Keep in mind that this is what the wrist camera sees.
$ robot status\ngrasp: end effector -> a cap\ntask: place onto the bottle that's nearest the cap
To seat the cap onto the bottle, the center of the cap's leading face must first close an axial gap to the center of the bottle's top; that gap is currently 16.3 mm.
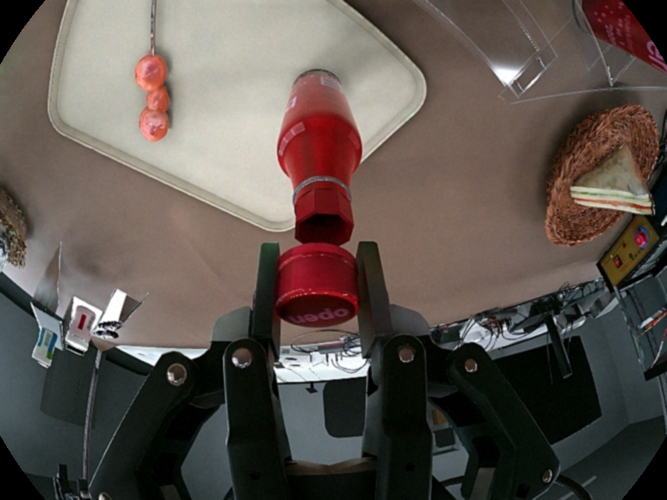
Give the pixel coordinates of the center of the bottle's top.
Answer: [323, 231]

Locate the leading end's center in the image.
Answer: [316, 269]

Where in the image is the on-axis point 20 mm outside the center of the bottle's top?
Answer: [326, 274]

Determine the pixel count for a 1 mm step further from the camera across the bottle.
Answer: 1.7

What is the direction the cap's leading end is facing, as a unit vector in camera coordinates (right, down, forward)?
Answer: [-0.05, -0.77, 0.64]

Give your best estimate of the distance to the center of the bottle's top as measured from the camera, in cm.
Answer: 10.3 cm

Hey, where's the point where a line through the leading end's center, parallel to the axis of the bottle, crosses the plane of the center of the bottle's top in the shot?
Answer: [315, 235]

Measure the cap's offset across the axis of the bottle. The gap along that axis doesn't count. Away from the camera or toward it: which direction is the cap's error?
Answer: Away from the camera.

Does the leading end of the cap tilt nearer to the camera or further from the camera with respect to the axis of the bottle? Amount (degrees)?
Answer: Further, 1°

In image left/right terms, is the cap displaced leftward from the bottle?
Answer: Yes

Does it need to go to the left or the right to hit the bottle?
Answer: right
